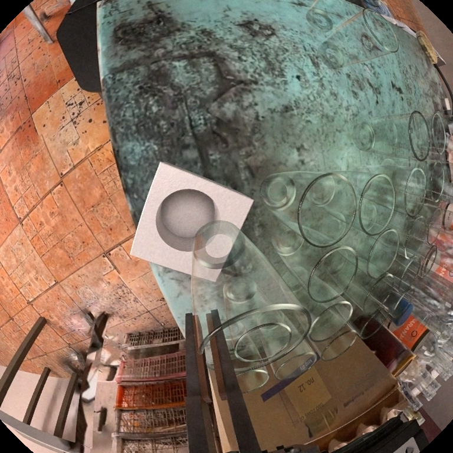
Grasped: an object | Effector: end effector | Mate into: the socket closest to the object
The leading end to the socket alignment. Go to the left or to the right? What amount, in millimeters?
Left, 21.6 mm

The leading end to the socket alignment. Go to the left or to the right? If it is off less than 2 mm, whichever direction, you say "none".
Left

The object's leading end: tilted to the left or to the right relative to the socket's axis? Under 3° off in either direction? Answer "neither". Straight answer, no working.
neither

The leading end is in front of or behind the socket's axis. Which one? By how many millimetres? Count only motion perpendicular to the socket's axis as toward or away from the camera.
Behind, 22.8 mm

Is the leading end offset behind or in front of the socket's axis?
Behind

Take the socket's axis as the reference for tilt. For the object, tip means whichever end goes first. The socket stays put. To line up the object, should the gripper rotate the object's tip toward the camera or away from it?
Rotate the tip 9° away from the camera.

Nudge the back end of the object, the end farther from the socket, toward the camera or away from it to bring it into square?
Toward the camera
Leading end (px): (217, 243)
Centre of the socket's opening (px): (188, 221)
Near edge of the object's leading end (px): (213, 220)
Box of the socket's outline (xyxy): [155, 188, 220, 251]
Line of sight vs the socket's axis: 16°
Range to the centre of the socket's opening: 18.6 cm
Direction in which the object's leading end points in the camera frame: [-0.23, -0.43, 0.87]
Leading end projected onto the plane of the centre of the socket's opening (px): (216, 238)
